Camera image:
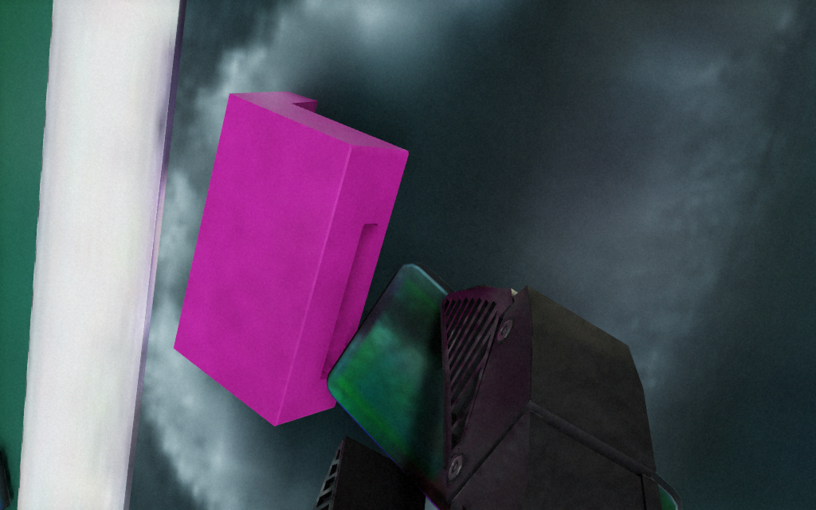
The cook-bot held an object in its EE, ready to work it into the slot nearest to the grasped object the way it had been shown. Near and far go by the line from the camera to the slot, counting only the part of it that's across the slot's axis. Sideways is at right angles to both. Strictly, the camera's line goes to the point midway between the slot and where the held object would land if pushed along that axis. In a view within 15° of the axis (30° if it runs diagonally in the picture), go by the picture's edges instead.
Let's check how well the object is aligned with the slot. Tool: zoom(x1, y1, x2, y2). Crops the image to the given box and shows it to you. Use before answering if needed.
zoom(210, 140, 540, 470)
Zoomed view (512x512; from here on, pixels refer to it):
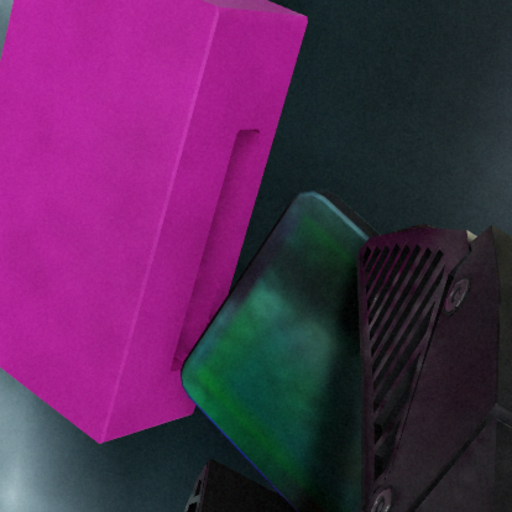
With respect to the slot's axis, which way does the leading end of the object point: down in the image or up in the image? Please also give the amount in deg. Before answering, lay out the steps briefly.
Leading end at [243, 281]
20 mm back along its center line: [316, 353]
If it were straight, that would be at [323, 329]
The difference has a component of 24.9 px down in the image
At about 5.56 px/mm, that's 24.9 / 5.56 = 4.5 mm
Its back end leans asin(4.5 / 20) = 13° that way, so its leading end points up in the image
Answer: up, 13 degrees
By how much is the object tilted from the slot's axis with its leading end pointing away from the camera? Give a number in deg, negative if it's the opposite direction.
-12
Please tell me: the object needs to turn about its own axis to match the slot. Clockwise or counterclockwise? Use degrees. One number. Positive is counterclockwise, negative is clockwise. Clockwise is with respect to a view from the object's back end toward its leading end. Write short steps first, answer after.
Across its leading end, its midline runs from [183, 370] to [307, 185]
Matched to the slot, that would run from [187, 368] to [303, 186]
So it's rolled about 3° clockwise
Answer: 3
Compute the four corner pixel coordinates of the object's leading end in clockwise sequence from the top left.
[298, 186], [316, 184], [193, 367], [174, 373]
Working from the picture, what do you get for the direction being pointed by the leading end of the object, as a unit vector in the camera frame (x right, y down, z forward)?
[-0.69, -0.62, 0.37]
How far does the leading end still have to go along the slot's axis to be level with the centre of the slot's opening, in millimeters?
9.1 mm
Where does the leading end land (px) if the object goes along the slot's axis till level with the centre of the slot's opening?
[209, 261]
